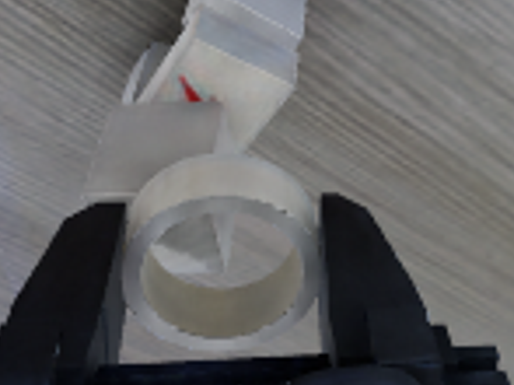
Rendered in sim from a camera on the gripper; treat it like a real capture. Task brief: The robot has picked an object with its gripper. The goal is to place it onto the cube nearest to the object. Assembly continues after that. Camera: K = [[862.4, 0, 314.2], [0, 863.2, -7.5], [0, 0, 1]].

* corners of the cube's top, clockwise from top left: (79, 196), (208, 192), (227, 275), (107, 277)
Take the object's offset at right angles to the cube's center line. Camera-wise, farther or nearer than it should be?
Nearer
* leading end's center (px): (222, 230)
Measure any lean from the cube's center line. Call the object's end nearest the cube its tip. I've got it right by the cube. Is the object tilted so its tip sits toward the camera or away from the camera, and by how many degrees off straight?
Tip away from the camera, 12°
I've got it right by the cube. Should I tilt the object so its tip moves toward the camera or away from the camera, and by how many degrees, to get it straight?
Tip toward the camera, 12°
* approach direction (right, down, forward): [0.04, -0.56, 0.83]
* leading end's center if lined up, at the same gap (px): (151, 254)
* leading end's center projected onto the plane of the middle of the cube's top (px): (225, 212)
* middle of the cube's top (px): (155, 237)
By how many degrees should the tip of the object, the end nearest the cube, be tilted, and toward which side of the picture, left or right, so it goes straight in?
5° to the right
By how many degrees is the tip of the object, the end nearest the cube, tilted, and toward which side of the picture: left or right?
5° to the left
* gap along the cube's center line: 5.2 mm
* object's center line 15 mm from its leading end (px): (222, 277)
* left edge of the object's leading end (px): (127, 219)
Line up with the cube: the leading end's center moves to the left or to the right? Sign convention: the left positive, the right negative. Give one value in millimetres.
14.6
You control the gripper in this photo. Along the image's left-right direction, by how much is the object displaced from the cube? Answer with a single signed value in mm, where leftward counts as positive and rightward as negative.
-14.6 mm
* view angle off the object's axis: 38°
